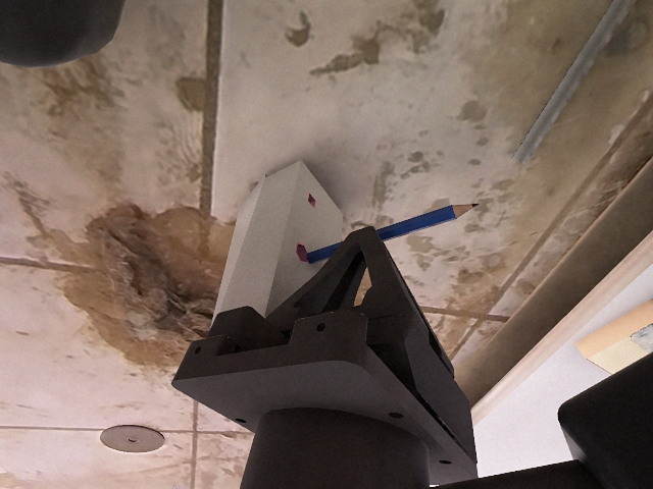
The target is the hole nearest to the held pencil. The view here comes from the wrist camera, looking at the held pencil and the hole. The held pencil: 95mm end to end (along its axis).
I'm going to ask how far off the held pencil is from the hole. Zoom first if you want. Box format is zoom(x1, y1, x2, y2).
zoom(250, 200, 360, 310)
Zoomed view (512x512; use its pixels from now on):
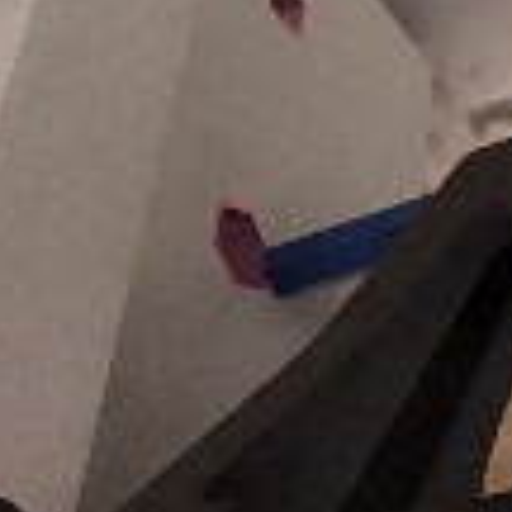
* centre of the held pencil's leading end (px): [278, 274]
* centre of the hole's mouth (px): [243, 248]
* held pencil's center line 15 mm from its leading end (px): [378, 241]
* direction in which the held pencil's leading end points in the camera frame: [-0.84, 0.28, 0.46]
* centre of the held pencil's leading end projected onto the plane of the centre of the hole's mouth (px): [266, 278]
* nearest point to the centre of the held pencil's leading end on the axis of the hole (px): [255, 244]
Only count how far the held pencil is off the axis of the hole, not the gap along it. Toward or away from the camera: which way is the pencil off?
Away from the camera
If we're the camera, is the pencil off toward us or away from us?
away from us
